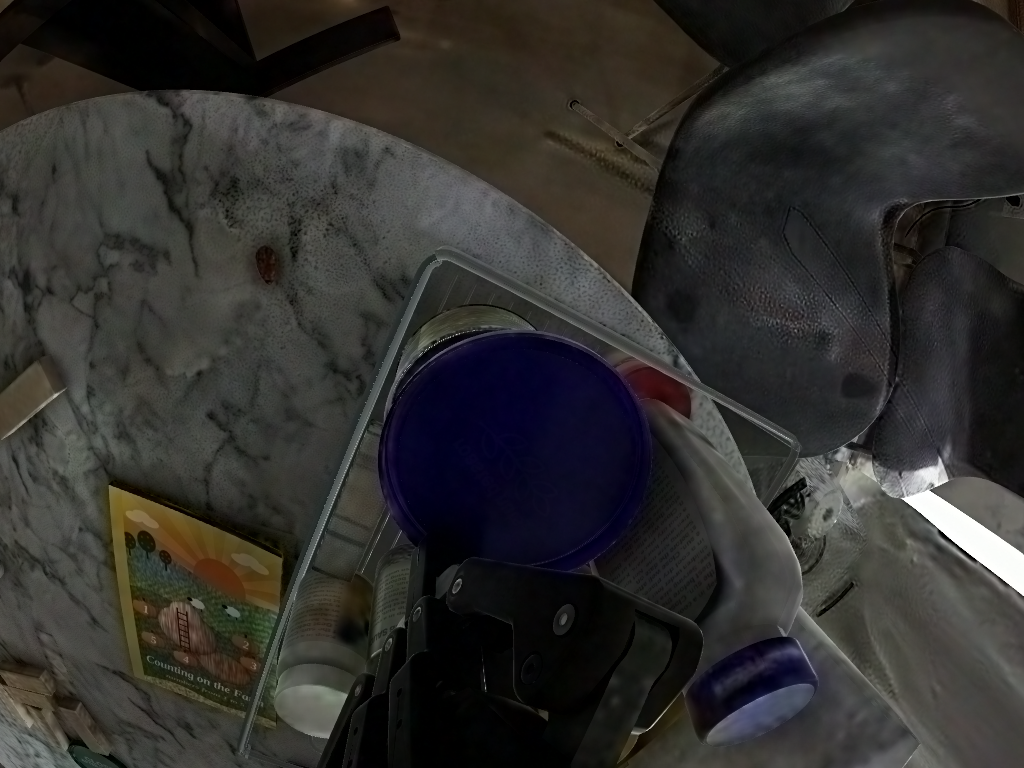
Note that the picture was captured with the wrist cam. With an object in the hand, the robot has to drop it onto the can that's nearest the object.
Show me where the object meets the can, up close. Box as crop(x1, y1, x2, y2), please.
crop(260, 230, 690, 660)
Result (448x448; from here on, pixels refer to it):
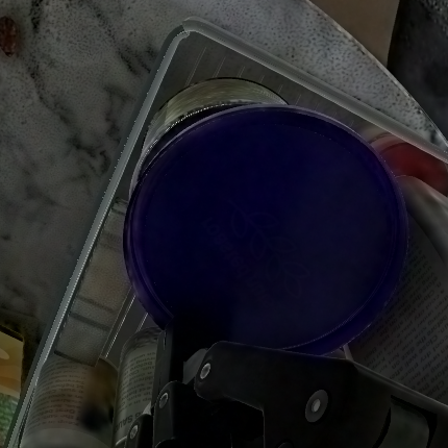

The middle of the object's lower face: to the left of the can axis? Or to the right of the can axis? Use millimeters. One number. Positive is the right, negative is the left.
6.3

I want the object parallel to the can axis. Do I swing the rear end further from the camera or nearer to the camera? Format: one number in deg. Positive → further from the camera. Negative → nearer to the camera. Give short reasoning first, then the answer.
If it were straight, the object would be seen about 27° from end-on
It's seen about 24° from end-on
Its rear end leans 27 - 24 = 3° nearer to the camera, so its leading end points further from the camera
=> 3

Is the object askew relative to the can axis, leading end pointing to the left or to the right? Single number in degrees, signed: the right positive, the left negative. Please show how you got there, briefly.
Leading end at [265, 241]
10 mm back along its center line: [268, 254]
If it were straight, that would be at [270, 255]
The difference has a component of 1.8 px to the left
At about 3.42 px/mm, that's 1.8 / 3.42 = 0.5 mm
Its rear end leans asin(0.5 / 10) = 3° that way, so its leading end points to the right
=> 3

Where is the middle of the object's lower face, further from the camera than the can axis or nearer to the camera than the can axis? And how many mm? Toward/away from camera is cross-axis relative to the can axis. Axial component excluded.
nearer, 6.2 mm

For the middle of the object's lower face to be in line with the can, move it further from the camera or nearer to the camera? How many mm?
further, 6.2 mm
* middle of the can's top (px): [237, 207]
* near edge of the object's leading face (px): [229, 108]
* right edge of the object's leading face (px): [397, 204]
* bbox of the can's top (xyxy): [128, 100, 343, 300]
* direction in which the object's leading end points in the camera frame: [-0.07, -0.26, 0.96]
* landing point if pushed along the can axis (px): [248, 189]
